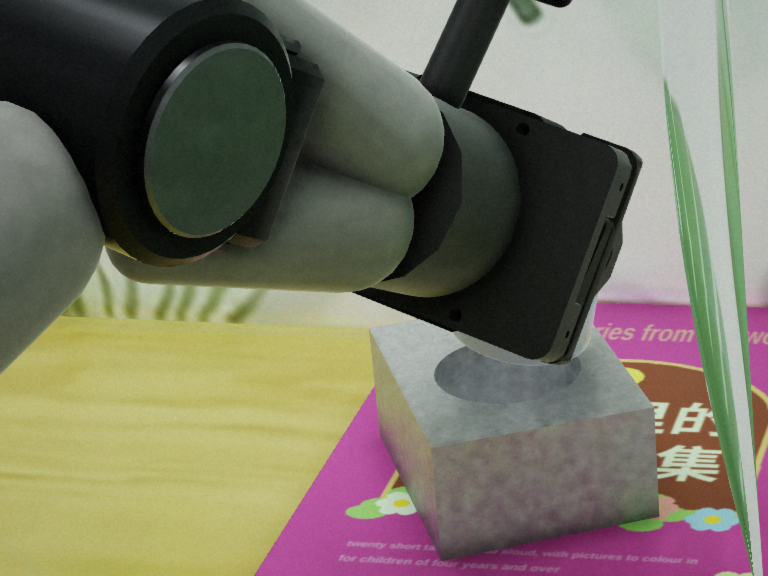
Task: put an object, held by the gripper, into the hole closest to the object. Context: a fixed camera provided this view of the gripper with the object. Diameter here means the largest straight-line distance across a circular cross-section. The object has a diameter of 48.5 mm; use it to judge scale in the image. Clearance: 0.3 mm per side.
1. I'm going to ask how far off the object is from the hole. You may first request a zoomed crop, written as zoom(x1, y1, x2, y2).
zoom(380, 240, 650, 510)
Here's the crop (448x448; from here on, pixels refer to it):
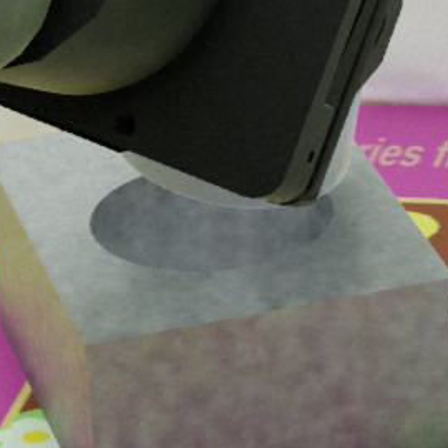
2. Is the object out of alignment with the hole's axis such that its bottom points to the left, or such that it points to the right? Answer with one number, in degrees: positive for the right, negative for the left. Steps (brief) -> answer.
Bottom at (228, 148)
10 mm back along its center line: (236, 106)
If it were straight, that would be at (225, 104)
The difference has a component of 10.6 px to the right
At about 4.99 px/mm, that's 10.6 / 4.99 = 2.1 mm
Its tail end leans asin(2.1 / 10) = 12° that way, so its bottom points to the left
Answer: -12
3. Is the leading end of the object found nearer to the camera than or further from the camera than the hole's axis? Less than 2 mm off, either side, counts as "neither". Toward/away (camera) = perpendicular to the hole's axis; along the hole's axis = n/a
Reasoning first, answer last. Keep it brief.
Bottom at (228, 148), hole at (211, 215)
Gap along the axis ≈ 11.7 mm
Pushed straight in, it lands at (232, 200)
Its miss has a component of 12.9 px further from the camera
Scale that way ≈ 2.2 px/mm
Offset = 12.9 / 2.2 = 5.9 mm
Answer: further
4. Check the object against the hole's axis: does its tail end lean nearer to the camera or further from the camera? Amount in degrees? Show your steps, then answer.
If it were straight, the object would be seen about 64° from end-on
It's seen about 60° from end-on
Its tail end leans 64 - 60 = 4° nearer to the camera, so its bottom points further from the camera
Answer: 4 deg nearer
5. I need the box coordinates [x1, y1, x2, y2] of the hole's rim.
[90, 161, 333, 271]
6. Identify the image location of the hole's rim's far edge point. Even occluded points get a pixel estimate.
(207, 162)
